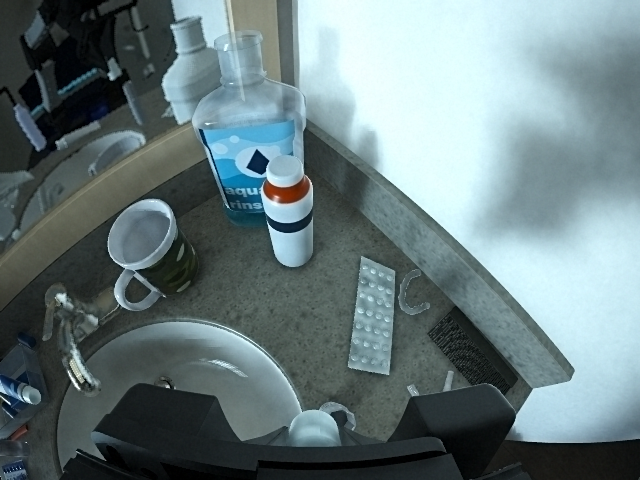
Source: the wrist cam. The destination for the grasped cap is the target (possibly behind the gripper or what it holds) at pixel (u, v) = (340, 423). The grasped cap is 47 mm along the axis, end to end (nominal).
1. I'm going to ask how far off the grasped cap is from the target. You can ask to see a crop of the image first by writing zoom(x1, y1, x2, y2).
zoom(240, 340, 380, 480)
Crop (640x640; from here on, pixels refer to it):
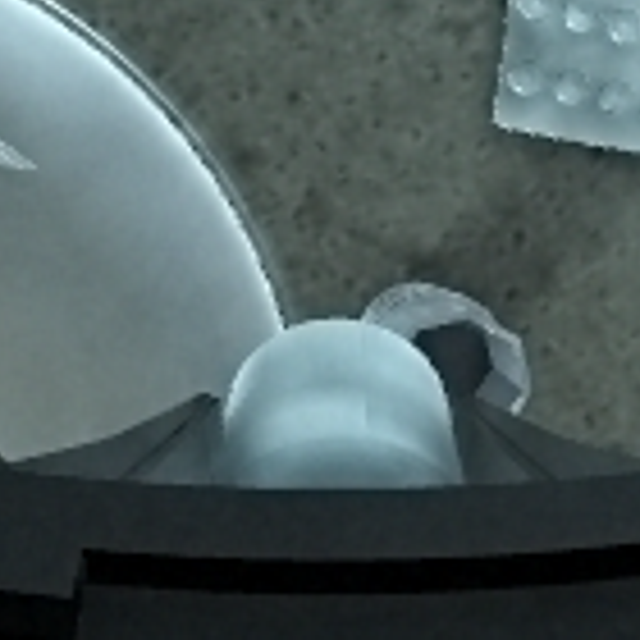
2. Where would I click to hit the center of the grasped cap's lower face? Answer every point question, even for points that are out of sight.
[337, 409]
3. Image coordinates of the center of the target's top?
[457, 380]
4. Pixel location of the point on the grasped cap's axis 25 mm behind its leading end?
[338, 479]
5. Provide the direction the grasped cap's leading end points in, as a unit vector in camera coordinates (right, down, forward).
[-0.02, 0.29, 0.96]
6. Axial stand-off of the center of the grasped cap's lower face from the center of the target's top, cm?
Can't tell exactly from nearly end-on: roughly 2.30 to 4.60 cm. A look from the side would help.
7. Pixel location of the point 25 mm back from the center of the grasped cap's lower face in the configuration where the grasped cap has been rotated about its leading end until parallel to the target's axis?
[337, 433]
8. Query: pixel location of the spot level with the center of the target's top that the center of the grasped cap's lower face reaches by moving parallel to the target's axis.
[337, 386]
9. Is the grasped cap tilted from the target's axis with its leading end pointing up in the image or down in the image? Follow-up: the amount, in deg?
Up, 15 degrees
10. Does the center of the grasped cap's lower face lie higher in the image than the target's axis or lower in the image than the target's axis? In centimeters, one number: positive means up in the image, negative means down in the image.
-0.09
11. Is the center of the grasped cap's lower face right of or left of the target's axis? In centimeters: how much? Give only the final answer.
Left, 1.94 cm
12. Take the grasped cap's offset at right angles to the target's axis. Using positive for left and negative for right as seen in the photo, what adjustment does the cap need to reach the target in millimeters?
-19.4 mm
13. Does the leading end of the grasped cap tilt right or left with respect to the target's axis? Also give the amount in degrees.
0 degrees
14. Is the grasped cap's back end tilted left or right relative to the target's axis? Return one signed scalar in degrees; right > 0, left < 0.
0
